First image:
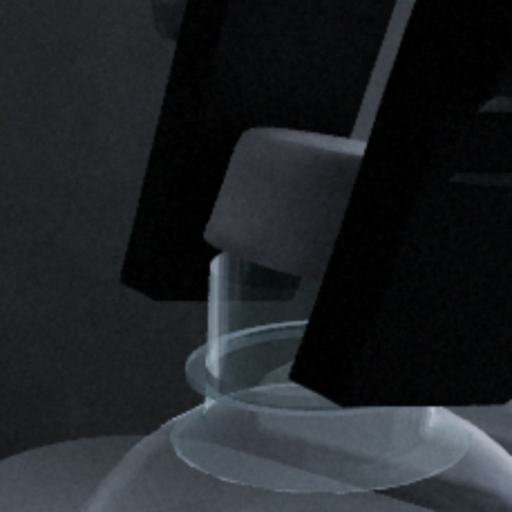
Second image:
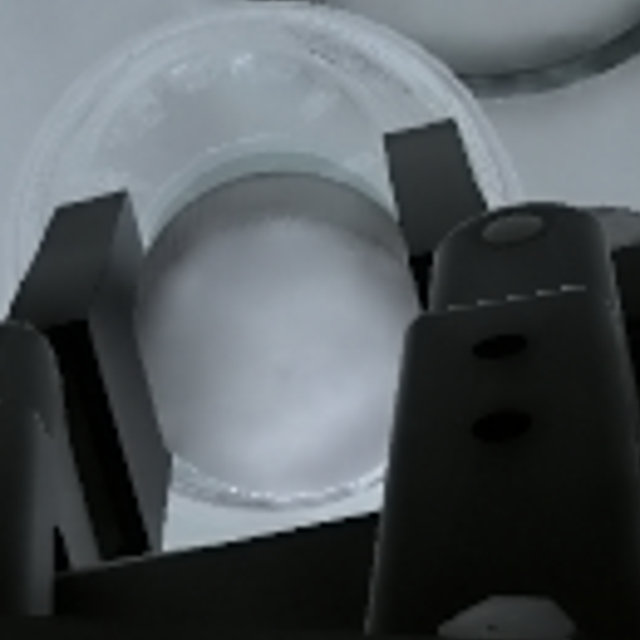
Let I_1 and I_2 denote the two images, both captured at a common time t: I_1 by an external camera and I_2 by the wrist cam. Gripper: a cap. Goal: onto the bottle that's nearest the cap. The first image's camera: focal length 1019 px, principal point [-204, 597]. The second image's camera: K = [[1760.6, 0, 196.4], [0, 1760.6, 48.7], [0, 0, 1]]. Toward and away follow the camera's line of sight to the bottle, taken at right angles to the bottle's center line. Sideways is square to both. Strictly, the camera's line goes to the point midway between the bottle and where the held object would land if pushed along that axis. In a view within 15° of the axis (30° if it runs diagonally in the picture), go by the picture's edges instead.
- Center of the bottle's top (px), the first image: [319, 357]
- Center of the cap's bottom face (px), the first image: [333, 262]
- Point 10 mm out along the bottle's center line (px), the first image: [328, 267]
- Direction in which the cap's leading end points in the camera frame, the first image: [-0.14, 0.84, 0.52]
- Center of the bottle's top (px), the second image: [280, 295]
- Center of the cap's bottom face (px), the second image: [282, 311]
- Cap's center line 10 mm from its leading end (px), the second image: [285, 359]
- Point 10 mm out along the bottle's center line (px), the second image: [285, 306]
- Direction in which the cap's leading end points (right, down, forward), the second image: [0.03, -0.27, 0.96]
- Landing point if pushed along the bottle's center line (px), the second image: [277, 298]
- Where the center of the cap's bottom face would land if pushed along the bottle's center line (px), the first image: [323, 357]

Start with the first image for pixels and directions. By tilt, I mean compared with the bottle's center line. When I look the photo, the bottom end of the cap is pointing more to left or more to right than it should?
left

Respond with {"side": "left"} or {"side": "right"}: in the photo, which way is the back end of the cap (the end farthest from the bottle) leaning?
{"side": "right"}

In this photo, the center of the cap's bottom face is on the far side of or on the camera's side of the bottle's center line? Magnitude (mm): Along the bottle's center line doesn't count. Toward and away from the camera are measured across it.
0.0 mm

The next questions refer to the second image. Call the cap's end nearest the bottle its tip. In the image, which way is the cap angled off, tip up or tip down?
Tip up

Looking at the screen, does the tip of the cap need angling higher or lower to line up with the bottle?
Lower
